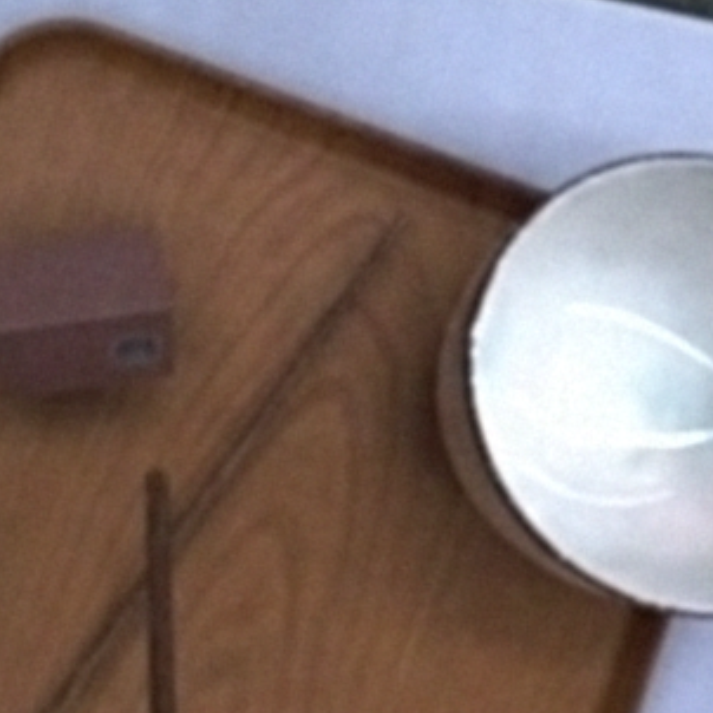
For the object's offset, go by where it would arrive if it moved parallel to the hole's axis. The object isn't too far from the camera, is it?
Yes, it is.
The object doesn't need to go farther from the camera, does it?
No, it doesn't.
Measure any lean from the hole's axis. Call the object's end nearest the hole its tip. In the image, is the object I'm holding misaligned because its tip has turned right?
Yes
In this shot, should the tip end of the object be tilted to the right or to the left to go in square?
It should be tilted to the left.
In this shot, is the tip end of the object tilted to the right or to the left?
It's tilted to the right.
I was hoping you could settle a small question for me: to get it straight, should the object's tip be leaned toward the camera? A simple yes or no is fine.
Yes
